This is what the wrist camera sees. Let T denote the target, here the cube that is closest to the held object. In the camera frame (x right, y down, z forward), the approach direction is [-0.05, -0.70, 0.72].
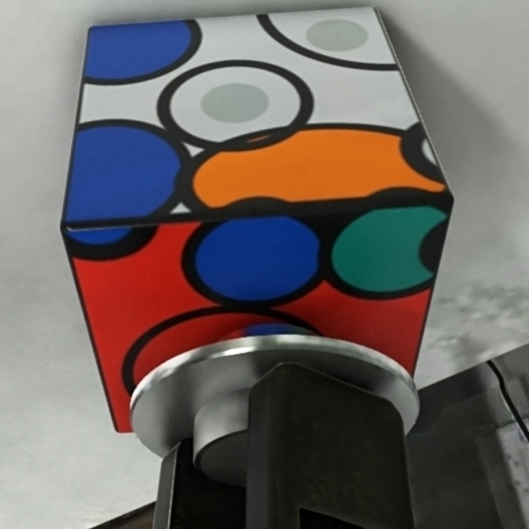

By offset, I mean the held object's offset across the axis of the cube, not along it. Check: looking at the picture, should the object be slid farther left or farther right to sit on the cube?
Farther left

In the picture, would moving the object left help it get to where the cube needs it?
Yes

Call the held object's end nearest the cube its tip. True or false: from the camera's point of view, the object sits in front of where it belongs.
False

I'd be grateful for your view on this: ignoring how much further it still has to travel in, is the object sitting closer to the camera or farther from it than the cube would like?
farther

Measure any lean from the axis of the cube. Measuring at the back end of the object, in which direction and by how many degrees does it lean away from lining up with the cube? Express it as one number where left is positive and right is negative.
+2.8°

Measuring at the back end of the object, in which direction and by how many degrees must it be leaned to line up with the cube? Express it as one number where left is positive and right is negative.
-2.8°

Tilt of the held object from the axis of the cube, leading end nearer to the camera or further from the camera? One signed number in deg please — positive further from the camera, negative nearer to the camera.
-5.0
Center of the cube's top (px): (259, 336)
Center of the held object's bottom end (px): (269, 356)
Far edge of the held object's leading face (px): (273, 385)
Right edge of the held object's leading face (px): (330, 351)
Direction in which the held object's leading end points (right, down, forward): [-0.01, -0.76, 0.65]
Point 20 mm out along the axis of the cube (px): (272, 445)
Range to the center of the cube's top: 12.8 cm
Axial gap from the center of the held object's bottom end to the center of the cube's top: 0.35 cm
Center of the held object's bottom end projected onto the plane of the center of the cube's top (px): (267, 339)
